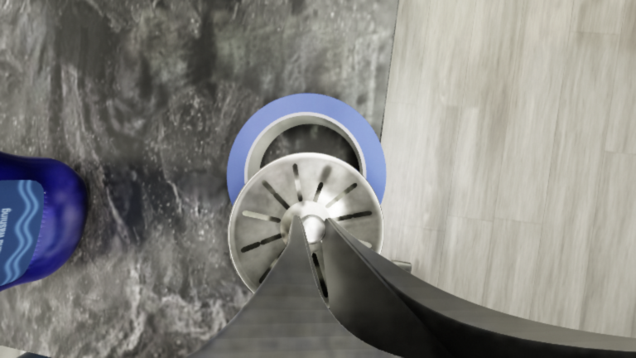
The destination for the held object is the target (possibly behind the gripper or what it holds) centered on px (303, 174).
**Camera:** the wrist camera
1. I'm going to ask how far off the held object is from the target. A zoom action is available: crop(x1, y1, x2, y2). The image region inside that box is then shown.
crop(130, 8, 480, 358)
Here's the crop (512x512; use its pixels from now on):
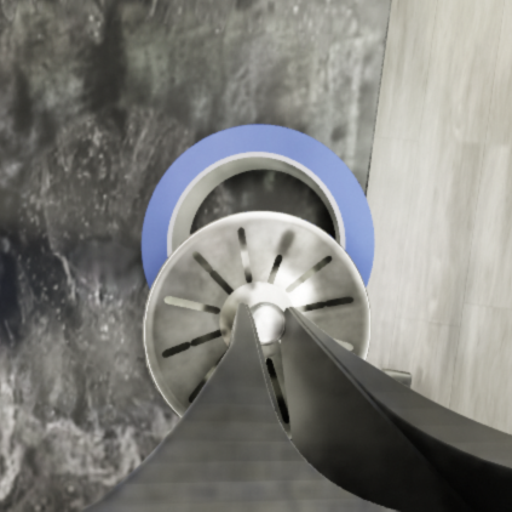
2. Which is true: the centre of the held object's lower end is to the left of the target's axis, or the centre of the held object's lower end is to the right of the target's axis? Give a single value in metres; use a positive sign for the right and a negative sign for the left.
0.004
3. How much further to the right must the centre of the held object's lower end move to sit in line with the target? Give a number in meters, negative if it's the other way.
-0.004
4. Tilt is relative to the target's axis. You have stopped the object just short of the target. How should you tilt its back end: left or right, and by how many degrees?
Left, 18°
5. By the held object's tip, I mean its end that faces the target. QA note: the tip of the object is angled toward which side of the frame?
Left
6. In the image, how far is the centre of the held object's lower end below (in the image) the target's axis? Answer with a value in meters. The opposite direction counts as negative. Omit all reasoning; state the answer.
0.031
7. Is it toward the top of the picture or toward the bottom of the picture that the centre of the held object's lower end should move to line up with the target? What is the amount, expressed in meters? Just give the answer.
Up, 0.031 m
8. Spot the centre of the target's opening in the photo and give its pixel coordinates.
[253, 242]
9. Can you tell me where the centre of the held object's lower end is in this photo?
[257, 319]
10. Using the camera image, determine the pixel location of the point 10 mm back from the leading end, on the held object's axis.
[261, 323]
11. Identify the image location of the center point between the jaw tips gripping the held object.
[262, 311]
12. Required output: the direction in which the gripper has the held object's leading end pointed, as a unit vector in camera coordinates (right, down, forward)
[-0.21, 0.05, 0.98]
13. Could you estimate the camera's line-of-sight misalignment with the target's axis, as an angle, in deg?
10°
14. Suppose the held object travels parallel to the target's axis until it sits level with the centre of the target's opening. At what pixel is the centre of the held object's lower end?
[262, 312]
